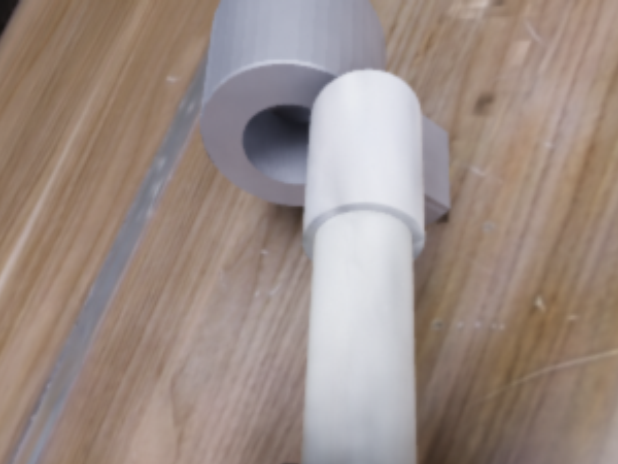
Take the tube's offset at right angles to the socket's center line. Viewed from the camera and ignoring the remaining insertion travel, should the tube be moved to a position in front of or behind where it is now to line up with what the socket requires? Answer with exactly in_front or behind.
behind

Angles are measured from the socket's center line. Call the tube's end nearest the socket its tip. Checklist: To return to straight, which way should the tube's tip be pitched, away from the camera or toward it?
The tip should be pitched 4° toward the camera.

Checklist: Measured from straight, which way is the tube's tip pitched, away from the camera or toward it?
The tip is pitched 4° away from the camera.

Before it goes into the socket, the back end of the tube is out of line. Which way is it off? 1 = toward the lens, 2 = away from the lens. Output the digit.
1

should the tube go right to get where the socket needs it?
no

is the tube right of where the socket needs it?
yes

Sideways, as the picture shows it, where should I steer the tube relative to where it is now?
Further left
